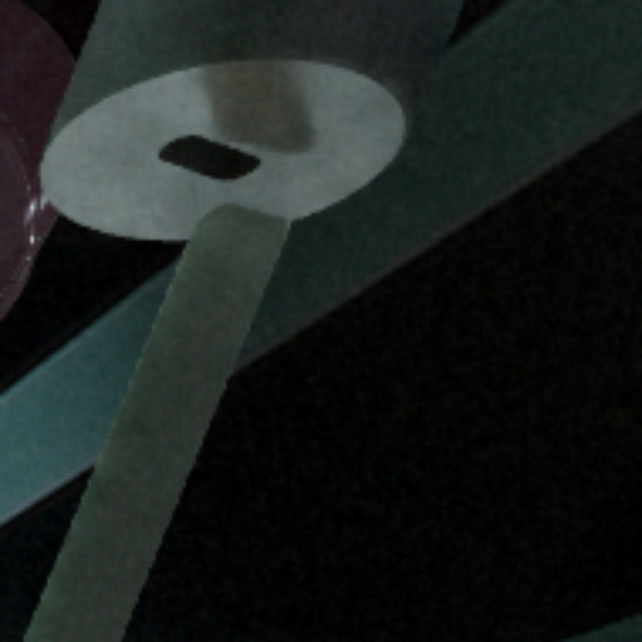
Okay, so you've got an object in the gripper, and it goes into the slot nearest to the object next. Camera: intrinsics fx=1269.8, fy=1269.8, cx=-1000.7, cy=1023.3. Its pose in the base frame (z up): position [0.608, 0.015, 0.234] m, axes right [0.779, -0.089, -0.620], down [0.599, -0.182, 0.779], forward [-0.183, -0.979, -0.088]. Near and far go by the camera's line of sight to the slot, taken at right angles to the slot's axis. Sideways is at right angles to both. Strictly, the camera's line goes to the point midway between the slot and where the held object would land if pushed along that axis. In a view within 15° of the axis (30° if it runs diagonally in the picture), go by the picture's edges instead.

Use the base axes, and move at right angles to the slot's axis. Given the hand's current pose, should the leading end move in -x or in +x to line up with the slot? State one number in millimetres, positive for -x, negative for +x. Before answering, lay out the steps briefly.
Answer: Move right ≈ -5.0 mm, along [0.89, 0.41, -0.19]
Move away from the camera ≈ 1.2 mm, along [0.33, -0.88, -0.35]
x: -5.0 × 0.89 + 1.2 × 0.33 = -4.1 mm
So: 4.1
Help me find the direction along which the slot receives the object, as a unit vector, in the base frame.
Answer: [-0.31, 0.25, -0.92]
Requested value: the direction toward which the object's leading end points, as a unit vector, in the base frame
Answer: [-0.25, 0.12, -0.96]
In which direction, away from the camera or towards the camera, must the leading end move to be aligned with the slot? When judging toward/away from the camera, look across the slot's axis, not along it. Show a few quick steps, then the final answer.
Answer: Leading end at (244, 220), slot at (208, 158)
Gap along the axis ≈ 7.4 mm
Pushed straight in, it lands at (274, 148)
Its miss has a component of 8.4 px towards the camera
Scale that way ≈ 6.76 px/mm
Offset = 8.4 / 6.76 = 1.2 mm
So: Away
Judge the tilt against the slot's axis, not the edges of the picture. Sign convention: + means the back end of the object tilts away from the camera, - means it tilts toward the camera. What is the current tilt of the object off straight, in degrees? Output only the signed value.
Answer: -9
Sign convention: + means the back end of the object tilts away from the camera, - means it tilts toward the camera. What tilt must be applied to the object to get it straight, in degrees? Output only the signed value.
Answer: +9
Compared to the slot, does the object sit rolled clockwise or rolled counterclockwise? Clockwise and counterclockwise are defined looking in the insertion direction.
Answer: Counterclockwise
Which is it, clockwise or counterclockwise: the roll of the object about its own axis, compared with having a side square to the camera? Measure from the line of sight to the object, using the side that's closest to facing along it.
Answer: Clockwise
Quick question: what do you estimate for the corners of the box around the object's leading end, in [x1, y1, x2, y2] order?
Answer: [199, 202, 290, 238]
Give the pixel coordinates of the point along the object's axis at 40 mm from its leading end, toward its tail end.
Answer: (99, 573)
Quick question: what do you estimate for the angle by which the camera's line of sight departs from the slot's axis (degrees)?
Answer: 57 deg
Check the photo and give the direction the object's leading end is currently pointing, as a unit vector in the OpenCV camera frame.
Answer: [0.39, -0.92, 0.02]
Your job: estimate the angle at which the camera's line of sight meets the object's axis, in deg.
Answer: 50 deg
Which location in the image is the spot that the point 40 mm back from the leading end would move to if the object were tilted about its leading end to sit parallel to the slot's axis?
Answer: (89, 598)
